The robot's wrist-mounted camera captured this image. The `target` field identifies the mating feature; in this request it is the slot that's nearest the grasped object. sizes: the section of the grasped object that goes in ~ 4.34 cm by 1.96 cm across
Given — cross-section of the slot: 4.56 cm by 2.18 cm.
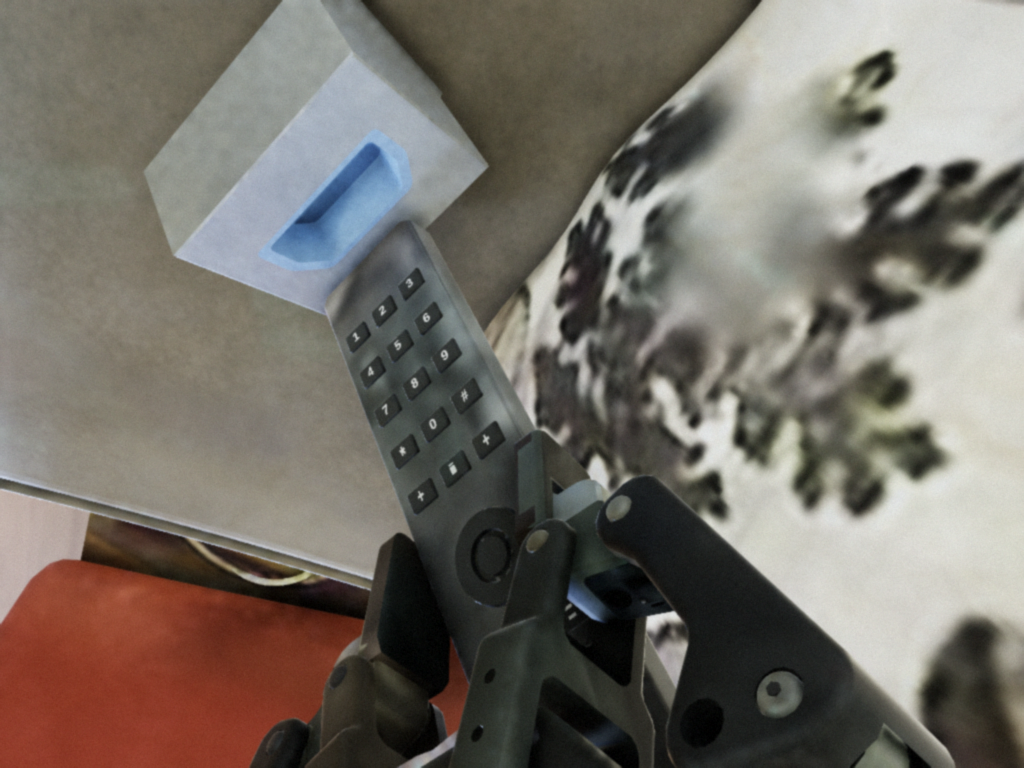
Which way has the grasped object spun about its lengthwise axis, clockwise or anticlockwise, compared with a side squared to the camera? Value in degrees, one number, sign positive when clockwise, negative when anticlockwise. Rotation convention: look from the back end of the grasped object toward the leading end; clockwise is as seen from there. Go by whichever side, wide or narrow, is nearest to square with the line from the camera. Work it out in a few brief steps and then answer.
Across its leading end, its midline runs from (343, 312) to (425, 229)
Square to the camera, that would run from (326, 298) to (439, 246)
So it's rolled about 28° anticlockwise
Answer: -28
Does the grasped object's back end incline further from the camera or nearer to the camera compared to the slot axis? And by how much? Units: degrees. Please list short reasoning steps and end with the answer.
If it were straight, the grasped object would be seen about 50° from end-on
It's seen about 45° from end-on
Its back end leans 50 - 45 = 5° nearer to the camera, so its leading end points further from the camera
Answer: 5° nearer
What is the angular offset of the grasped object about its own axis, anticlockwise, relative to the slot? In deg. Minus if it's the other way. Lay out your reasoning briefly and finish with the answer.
Across its leading end, its midline runs from (343, 312) to (425, 229)
Matched to the slot, that would run from (342, 312) to (425, 229)
So it's rolled about 1° anticlockwise
Answer: 1
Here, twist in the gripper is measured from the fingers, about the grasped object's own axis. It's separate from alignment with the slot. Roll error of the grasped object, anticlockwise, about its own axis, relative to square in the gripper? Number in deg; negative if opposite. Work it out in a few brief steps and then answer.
Across its leading end, its midline runs from (343, 312) to (425, 229)
Square in the fingers, that would run from (342, 312) to (425, 229)
So it's rolled about 1° anticlockwise
Answer: 1
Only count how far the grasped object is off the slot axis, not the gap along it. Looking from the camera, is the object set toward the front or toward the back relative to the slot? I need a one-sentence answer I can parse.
It is set toward the back.
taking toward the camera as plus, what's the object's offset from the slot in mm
-30.5 mm
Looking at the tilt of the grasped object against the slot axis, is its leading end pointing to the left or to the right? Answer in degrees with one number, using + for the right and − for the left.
2
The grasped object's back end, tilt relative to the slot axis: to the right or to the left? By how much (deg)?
2° left
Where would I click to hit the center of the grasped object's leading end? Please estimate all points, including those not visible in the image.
(383, 272)
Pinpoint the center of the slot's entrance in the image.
(343, 211)
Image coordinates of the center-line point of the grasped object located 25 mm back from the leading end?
(407, 322)
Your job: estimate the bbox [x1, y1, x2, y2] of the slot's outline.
[271, 142, 402, 261]
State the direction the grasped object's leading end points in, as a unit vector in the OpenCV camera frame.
[-0.41, -0.73, 0.54]
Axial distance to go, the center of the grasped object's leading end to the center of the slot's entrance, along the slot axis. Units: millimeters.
2.1 mm
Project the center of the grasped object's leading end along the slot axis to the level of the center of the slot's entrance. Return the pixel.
(380, 267)
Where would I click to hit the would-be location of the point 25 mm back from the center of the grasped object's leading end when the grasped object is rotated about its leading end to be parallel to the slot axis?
(411, 324)
